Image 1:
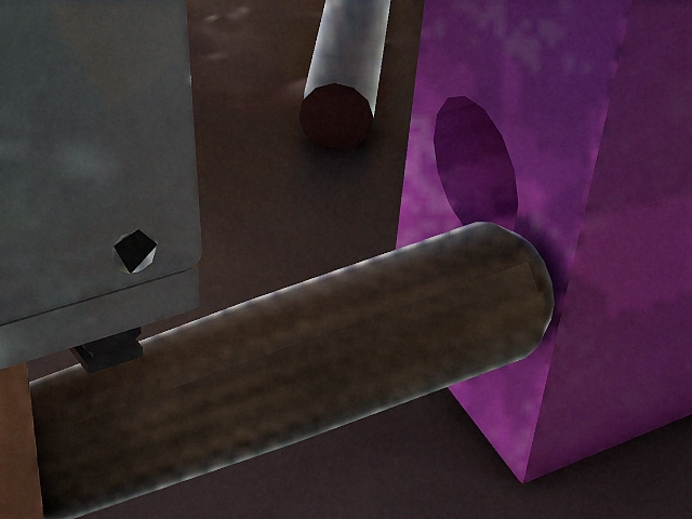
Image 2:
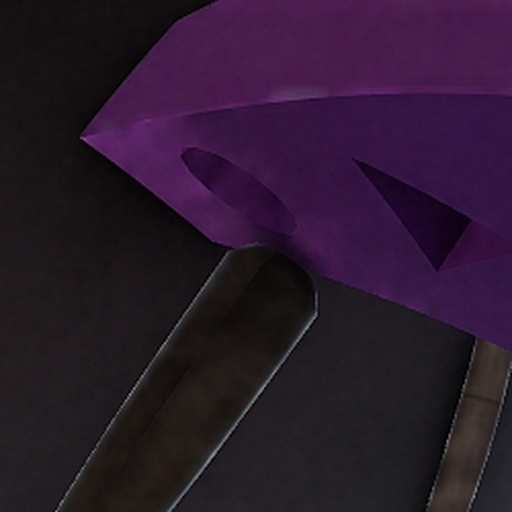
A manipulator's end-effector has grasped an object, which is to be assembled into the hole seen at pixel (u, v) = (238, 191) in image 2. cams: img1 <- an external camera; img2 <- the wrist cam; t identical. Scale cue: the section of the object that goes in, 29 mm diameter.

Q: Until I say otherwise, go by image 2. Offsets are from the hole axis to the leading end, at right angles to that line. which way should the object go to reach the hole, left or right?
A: left
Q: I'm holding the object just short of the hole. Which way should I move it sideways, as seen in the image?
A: Left.
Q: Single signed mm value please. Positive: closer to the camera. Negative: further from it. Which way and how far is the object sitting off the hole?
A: -19.4
